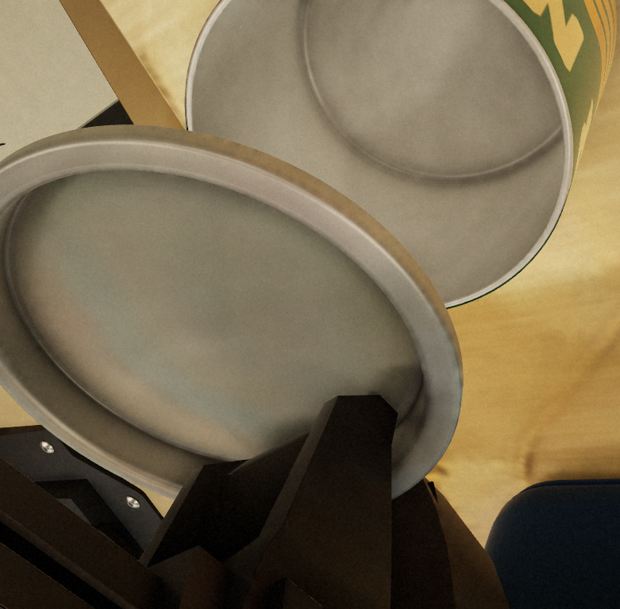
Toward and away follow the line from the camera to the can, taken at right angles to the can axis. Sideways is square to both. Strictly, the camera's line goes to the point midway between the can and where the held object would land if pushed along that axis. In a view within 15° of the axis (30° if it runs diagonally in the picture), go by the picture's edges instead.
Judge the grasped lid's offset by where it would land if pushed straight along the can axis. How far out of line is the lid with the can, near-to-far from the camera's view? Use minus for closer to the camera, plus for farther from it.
+8.1 mm
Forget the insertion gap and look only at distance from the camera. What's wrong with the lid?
Too far from the camera.
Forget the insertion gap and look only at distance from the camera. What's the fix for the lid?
Move it toward the camera.
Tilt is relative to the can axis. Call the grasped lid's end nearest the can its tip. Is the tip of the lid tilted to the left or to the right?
The tip is tilted to the left.
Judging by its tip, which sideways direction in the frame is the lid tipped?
Left
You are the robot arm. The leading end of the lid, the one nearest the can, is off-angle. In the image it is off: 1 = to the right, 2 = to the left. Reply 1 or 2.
2
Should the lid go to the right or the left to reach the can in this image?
The right
